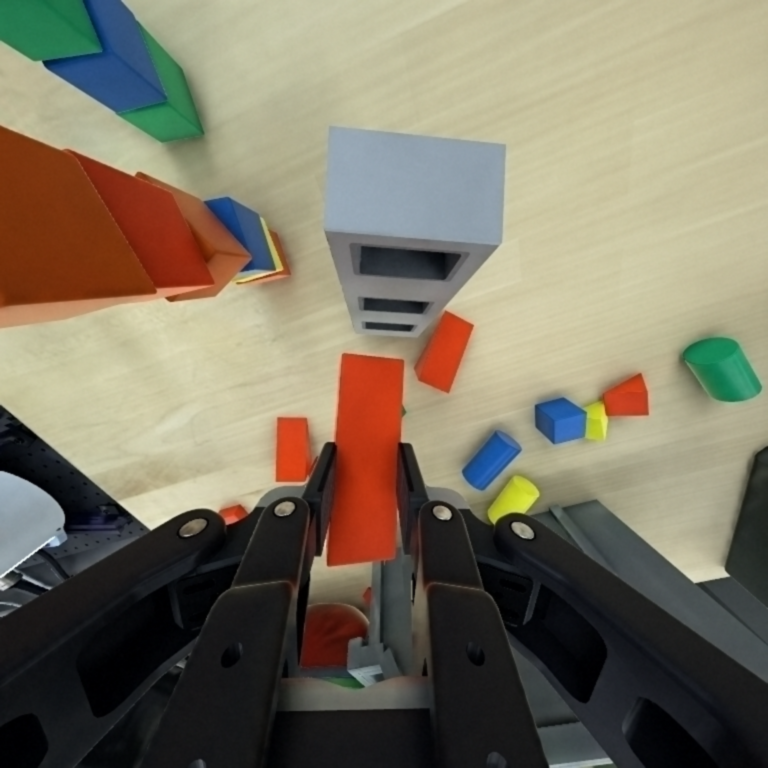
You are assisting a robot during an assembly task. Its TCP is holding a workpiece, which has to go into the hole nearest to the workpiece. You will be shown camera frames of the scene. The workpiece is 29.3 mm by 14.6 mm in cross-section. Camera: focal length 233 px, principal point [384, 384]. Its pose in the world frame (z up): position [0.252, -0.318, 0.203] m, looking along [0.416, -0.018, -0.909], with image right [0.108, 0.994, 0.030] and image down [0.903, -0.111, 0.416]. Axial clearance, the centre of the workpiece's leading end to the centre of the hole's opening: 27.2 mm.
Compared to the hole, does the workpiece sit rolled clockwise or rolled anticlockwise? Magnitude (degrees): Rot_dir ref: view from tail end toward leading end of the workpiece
12° clockwise
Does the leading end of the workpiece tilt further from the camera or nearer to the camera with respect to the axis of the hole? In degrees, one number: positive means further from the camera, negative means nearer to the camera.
4
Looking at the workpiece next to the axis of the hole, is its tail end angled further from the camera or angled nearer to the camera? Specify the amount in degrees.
4° nearer
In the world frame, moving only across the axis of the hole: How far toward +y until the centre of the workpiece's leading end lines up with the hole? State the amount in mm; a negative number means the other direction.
9.9
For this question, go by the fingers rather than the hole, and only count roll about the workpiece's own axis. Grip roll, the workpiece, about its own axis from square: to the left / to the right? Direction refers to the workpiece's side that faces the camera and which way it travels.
right
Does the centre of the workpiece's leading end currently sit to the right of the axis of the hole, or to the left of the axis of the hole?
left
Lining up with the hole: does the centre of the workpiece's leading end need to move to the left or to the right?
right
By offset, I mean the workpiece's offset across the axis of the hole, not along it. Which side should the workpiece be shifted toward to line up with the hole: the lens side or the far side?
the far side
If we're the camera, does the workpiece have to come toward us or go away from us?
away from us
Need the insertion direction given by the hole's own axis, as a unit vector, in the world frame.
[-0.89, 0.16, -0.43]
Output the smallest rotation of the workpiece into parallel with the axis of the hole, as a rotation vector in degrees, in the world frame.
[1, 4, 0]
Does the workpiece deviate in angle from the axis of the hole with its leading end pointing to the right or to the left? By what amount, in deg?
0°
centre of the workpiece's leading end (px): [371, 358]
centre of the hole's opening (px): [394, 306]
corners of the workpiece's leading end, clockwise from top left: [342, 352], [405, 359], [395, 364], [339, 358]
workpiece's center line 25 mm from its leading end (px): [368, 410]
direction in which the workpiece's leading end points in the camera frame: [0.05, -0.99, 0.10]
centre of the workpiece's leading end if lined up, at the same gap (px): [392, 360]
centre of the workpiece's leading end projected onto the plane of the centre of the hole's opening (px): [374, 303]
